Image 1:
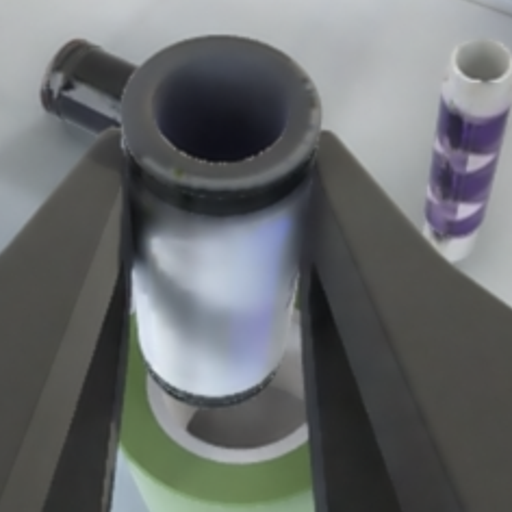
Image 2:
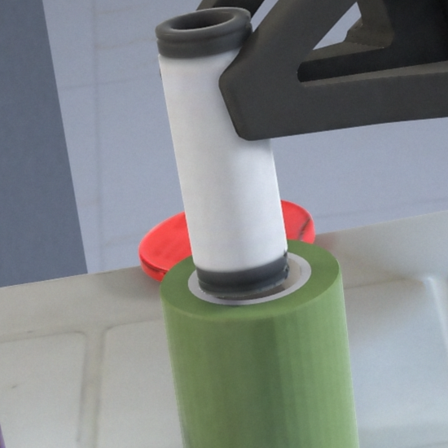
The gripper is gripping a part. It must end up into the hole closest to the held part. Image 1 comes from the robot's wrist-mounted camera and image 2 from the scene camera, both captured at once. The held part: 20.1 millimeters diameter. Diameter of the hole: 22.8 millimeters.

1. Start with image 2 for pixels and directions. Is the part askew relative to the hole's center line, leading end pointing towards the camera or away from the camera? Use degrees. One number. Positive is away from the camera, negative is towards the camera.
-5
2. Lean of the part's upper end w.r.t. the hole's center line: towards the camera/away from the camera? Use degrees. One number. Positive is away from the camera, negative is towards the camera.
5
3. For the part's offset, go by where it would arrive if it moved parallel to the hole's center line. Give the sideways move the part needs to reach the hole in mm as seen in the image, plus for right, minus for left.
+1.1 mm
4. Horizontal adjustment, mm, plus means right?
1.1 mm
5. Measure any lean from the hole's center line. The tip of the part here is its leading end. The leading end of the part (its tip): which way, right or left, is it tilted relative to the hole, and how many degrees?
Right, 2°
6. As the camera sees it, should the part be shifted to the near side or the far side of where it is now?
the far side
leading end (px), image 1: (212, 347)
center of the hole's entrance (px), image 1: (242, 377)
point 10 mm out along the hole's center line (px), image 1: (237, 347)
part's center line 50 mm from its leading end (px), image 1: (220, 147)
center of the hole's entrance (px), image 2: (249, 276)
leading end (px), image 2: (244, 279)
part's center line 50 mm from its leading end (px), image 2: (207, 53)
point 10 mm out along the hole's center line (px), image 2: (244, 234)
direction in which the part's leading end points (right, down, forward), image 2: [0.17, 0.91, 0.37]
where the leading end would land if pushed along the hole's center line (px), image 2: (245, 288)
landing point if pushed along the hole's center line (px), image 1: (214, 353)
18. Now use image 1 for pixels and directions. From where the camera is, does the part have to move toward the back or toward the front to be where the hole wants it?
front
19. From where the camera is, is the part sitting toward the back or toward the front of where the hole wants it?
back
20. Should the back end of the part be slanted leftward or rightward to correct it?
It should be slanted leftward.
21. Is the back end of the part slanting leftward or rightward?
It slants rightward.
